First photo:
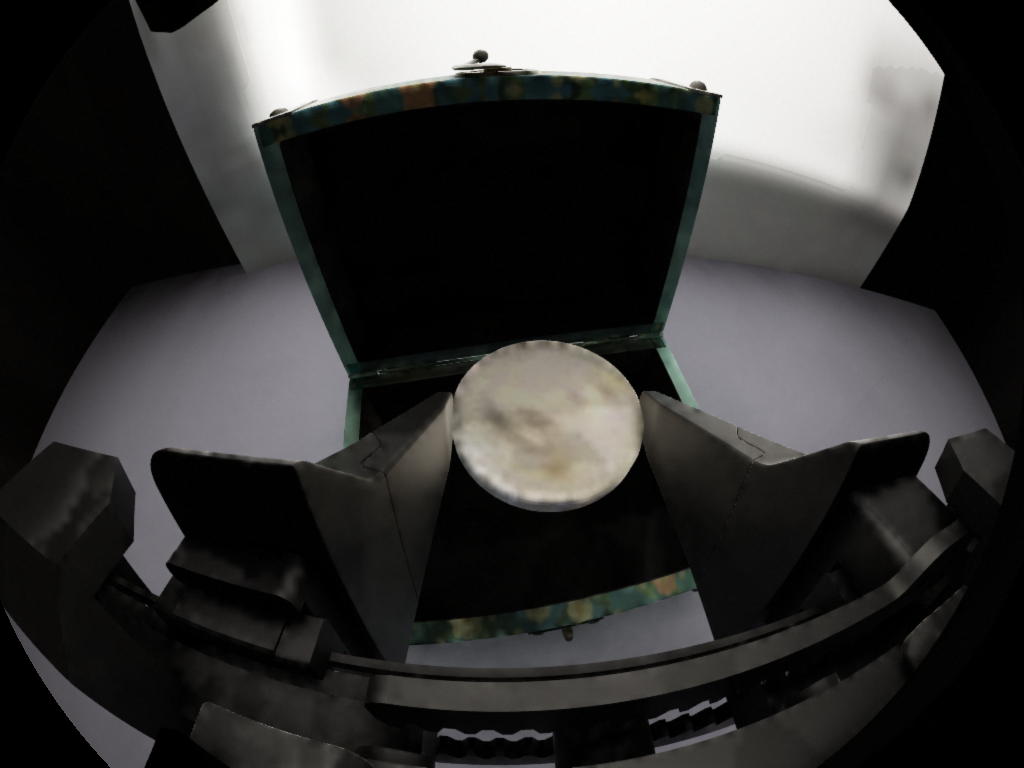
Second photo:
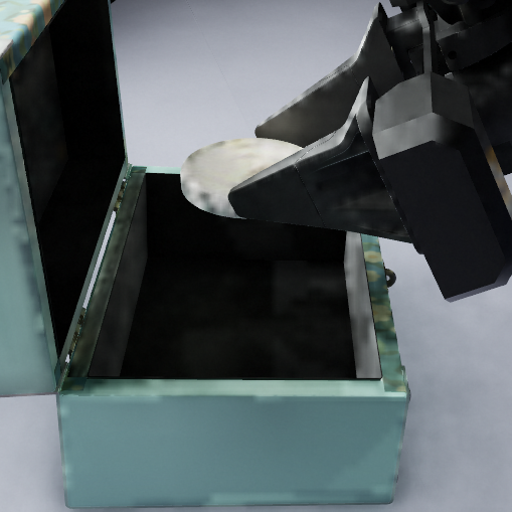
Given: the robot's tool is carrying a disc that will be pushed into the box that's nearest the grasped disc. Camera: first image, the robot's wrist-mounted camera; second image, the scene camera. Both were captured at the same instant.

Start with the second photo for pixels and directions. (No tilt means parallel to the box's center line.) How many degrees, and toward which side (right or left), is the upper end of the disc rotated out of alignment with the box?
2° to the left
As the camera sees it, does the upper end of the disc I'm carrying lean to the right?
No
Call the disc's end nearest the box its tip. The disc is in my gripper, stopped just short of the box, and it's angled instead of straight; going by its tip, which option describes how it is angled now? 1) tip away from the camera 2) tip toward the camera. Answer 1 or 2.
2
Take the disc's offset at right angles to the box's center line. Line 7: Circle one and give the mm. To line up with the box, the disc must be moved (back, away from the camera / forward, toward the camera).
Forward, toward the camera, 1 mm
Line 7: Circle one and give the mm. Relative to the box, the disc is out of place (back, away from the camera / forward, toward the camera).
Back, away from the camera, 1 mm
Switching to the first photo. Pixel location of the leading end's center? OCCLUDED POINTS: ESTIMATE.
(546, 425)
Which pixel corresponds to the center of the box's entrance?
(536, 469)
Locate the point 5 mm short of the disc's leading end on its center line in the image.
(548, 416)
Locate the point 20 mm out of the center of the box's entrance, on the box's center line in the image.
(538, 446)
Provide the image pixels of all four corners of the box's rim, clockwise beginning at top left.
(363, 388), (655, 348), (739, 549), (361, 623)
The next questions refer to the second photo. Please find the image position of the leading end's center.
(251, 185)
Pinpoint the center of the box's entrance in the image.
(245, 259)
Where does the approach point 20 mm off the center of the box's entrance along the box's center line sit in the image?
(247, 220)
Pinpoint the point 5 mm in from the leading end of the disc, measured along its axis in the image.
(251, 174)
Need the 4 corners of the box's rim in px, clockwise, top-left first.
(145, 172), (352, 180), (382, 379), (87, 377)
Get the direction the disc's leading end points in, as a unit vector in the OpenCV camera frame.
[-0.06, 0.91, 0.40]
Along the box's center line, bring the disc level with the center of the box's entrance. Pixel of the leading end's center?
(248, 257)
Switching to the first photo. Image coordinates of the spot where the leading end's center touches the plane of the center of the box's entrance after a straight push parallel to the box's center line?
(540, 472)
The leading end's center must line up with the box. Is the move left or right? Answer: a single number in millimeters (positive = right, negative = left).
-2
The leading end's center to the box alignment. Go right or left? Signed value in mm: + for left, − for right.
+2
